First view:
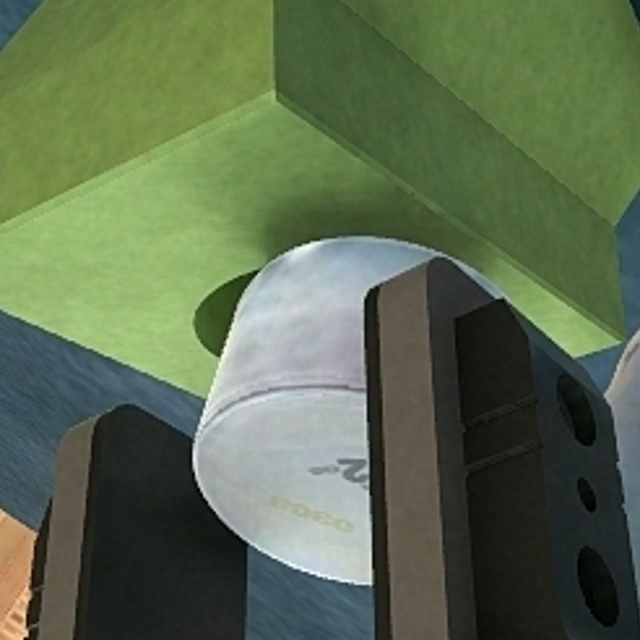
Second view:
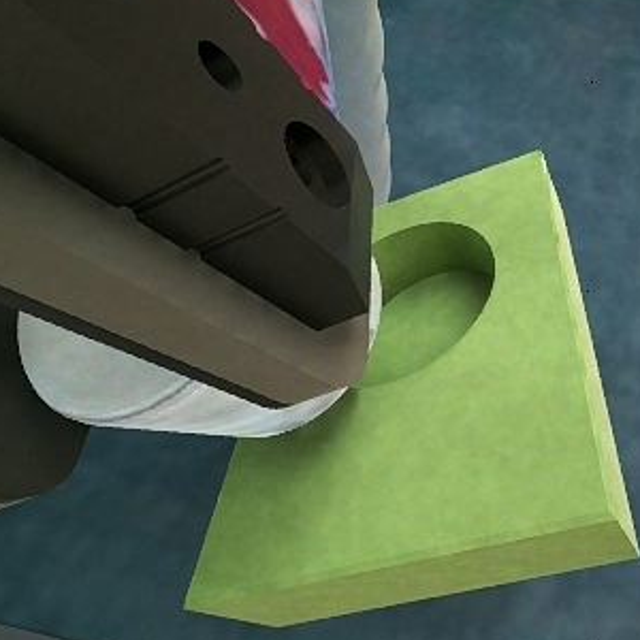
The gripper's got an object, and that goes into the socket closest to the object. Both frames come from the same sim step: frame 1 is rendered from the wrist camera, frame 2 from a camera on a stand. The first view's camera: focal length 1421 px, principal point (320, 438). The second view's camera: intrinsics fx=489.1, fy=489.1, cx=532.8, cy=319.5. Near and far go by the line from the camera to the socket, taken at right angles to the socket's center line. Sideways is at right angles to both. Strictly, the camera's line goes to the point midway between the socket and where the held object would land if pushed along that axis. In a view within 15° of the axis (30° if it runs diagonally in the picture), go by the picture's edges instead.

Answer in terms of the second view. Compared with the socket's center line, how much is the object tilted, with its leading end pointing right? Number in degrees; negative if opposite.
13
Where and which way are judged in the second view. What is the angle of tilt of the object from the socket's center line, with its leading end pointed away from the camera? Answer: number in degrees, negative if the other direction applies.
17
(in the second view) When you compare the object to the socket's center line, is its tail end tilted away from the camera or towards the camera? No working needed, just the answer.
towards
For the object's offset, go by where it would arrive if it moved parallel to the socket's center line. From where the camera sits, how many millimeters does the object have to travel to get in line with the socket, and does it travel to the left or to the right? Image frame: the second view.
14.7 mm, to the right
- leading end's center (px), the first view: (385, 342)
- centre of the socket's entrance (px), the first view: (336, 325)
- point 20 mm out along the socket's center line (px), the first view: (340, 483)
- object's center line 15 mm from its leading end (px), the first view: (360, 449)
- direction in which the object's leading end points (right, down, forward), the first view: [0.20, -0.77, 0.61]
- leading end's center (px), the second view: (283, 320)
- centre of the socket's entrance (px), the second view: (397, 295)
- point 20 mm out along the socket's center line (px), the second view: (319, 199)
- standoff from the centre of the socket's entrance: 8.7 mm
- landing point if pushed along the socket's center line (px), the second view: (321, 353)
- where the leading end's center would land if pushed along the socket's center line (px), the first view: (382, 270)
